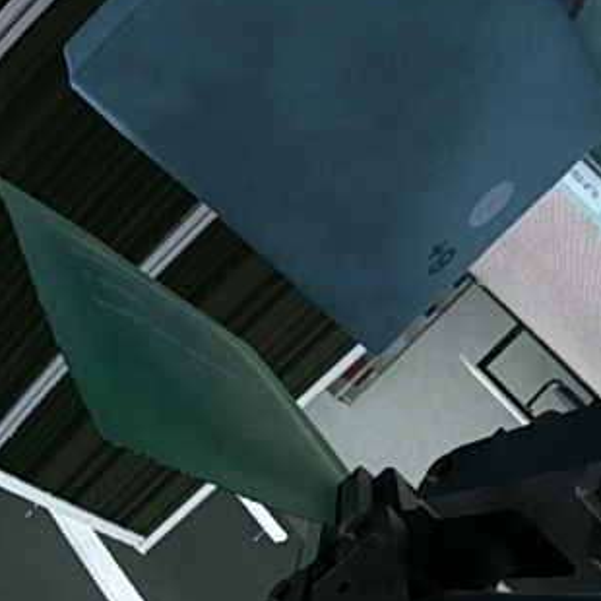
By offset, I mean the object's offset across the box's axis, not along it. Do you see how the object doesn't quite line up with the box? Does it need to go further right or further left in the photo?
It needs to go further left.

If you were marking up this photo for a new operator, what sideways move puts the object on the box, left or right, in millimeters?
Left, 28 mm
